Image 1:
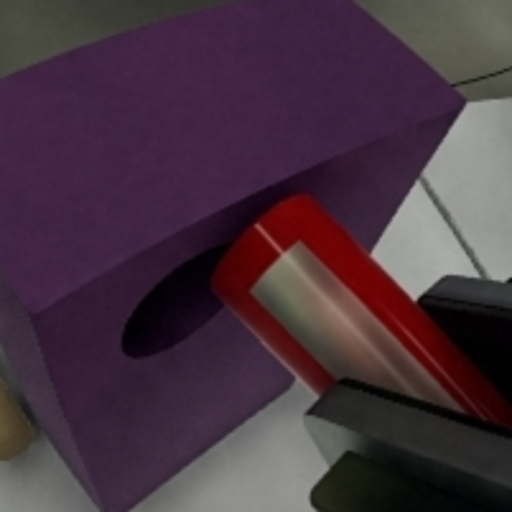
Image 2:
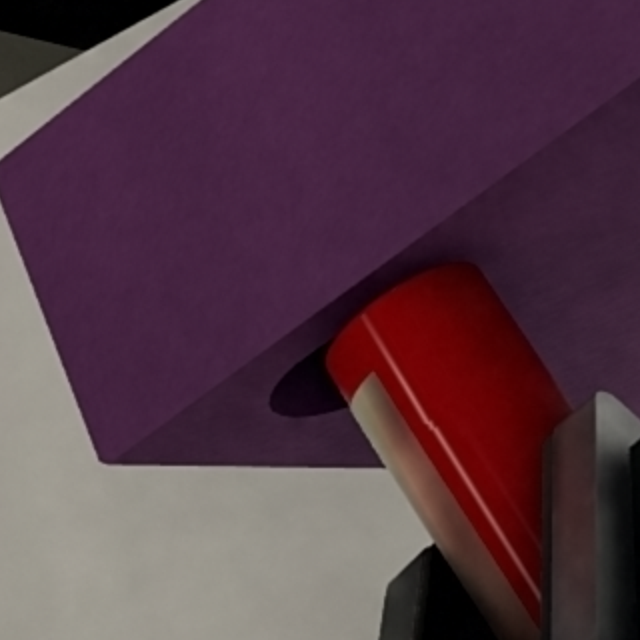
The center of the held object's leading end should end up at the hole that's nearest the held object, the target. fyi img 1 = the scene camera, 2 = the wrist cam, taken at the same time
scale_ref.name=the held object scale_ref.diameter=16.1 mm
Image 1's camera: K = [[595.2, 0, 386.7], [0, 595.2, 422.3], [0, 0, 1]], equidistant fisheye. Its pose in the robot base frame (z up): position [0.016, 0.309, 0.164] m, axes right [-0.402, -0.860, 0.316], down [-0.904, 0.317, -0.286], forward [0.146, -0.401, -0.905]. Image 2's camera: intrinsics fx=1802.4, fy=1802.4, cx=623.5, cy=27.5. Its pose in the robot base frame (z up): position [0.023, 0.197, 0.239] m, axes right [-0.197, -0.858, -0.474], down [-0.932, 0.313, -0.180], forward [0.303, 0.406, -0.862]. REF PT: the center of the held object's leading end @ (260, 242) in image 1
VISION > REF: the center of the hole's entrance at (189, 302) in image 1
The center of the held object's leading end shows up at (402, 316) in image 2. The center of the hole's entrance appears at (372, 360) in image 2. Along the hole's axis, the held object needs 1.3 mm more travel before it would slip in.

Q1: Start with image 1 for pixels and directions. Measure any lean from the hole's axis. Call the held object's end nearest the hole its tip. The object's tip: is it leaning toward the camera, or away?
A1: toward
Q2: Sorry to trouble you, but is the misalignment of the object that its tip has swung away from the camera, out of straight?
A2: No
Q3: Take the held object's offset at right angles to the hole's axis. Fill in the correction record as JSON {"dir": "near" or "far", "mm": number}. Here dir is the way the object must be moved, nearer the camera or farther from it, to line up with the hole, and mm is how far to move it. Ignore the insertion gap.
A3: {"dir": "far", "mm": 3}
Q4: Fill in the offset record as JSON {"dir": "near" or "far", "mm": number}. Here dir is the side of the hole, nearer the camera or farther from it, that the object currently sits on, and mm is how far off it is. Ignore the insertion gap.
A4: {"dir": "near", "mm": 3}
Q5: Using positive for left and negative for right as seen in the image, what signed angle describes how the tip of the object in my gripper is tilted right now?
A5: 4°
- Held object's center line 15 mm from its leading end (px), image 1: (347, 330)
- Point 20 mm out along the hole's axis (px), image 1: (290, 424)
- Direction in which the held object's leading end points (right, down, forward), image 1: [-0.70, -0.71, -0.09]
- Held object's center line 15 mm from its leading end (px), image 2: (491, 453)
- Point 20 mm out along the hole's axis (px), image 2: (460, 550)
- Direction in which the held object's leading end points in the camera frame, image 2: [-0.56, -0.73, 0.38]
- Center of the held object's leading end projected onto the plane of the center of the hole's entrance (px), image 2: (396, 303)
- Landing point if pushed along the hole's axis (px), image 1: (253, 234)
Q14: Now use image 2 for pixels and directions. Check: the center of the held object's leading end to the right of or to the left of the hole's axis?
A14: Right
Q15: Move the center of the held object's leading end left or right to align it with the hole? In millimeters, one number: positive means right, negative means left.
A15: -4
